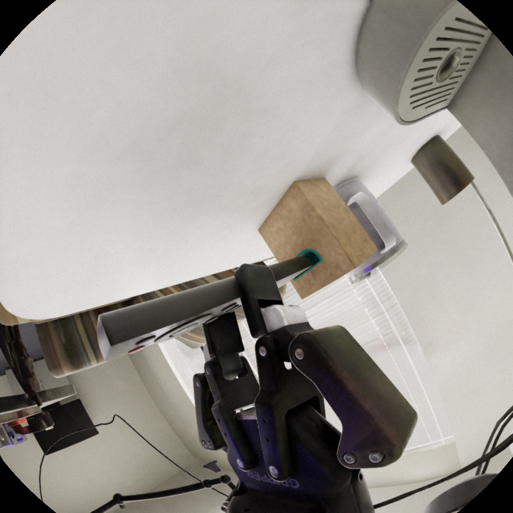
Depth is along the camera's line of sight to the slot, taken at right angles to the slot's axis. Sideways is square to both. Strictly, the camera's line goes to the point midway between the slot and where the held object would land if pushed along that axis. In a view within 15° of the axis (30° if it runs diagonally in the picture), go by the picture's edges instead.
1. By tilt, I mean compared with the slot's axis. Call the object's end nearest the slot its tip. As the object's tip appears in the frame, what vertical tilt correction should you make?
Tip tilted up
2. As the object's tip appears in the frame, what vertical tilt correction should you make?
Tip tilted up
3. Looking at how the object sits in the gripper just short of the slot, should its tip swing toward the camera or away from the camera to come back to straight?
Its tip should swing 18.3° toward the camera.
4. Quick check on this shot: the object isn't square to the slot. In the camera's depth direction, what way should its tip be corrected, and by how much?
Toward the camera, 18.3°
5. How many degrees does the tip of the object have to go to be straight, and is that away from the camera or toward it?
18.3°, toward the camera
